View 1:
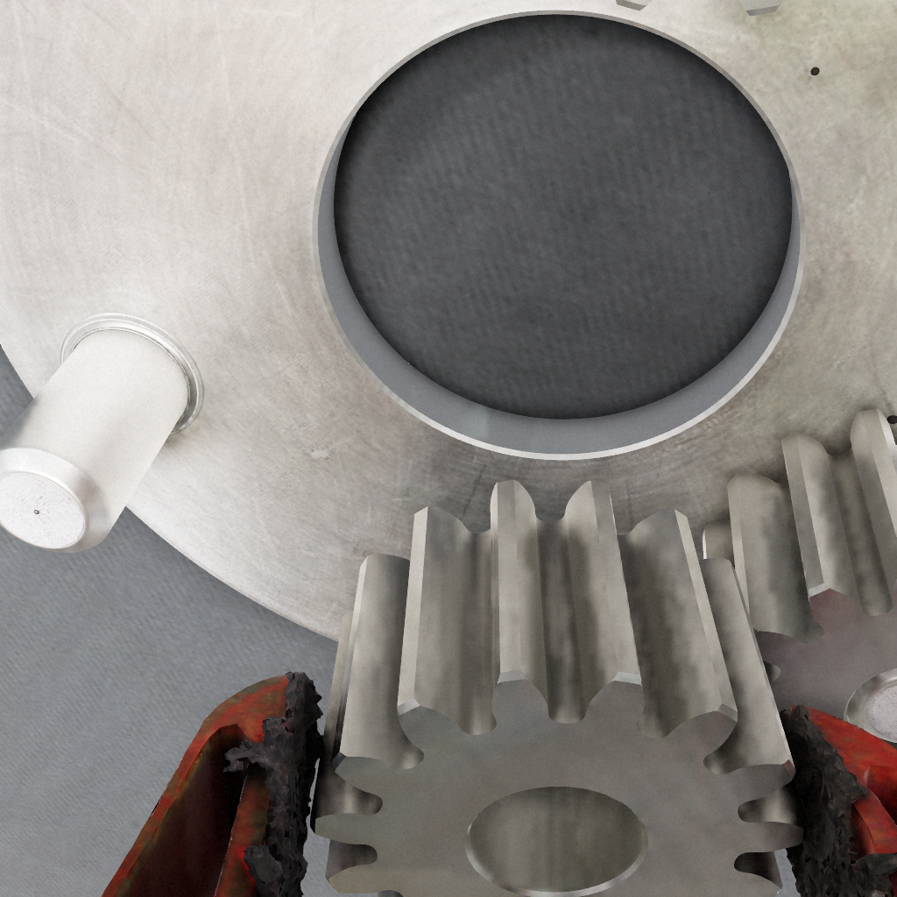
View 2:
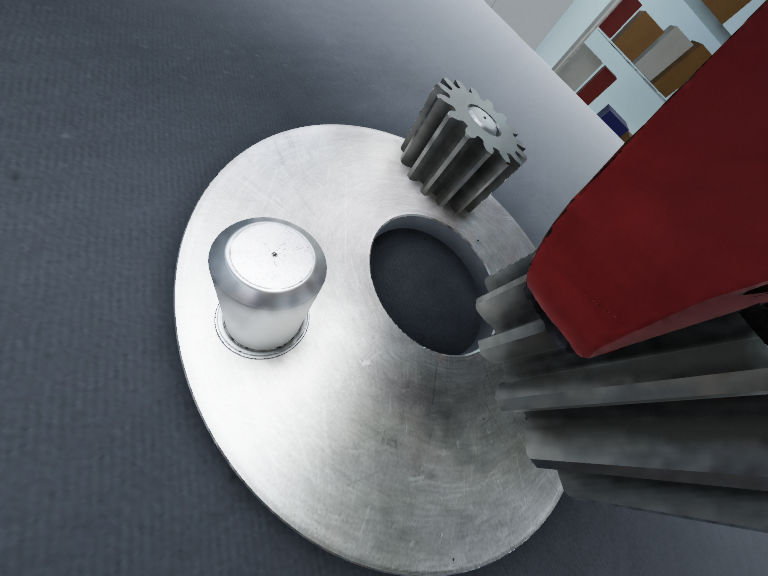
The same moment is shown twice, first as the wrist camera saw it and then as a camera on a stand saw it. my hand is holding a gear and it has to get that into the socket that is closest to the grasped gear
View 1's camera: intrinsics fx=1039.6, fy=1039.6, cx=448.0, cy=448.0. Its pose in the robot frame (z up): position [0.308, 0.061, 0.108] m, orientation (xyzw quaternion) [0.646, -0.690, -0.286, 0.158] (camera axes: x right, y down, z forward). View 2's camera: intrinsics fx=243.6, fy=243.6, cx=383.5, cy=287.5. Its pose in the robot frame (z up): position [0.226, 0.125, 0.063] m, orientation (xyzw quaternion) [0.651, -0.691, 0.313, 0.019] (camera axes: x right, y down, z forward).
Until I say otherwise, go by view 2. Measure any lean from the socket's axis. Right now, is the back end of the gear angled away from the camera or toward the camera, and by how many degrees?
Away from the camera, 8 degrees
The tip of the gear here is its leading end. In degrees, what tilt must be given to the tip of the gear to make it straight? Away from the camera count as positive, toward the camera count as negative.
+8°
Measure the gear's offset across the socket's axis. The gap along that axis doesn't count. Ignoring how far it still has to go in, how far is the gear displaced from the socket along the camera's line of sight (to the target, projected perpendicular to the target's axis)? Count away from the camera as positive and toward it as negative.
-9.7 mm
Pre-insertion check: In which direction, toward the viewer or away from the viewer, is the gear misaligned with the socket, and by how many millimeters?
Toward the viewer, 9.7 mm
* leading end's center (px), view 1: (542, 637)
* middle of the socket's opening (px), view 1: (549, 266)
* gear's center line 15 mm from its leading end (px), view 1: (549, 750)
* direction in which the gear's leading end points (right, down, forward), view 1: [0.03, -0.56, 0.83]
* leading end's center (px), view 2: (546, 364)
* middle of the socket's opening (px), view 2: (440, 277)
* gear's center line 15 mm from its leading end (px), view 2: (642, 345)
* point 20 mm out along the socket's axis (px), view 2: (487, 243)
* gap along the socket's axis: 23.5 mm
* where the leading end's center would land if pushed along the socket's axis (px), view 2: (465, 377)
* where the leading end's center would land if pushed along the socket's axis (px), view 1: (557, 496)
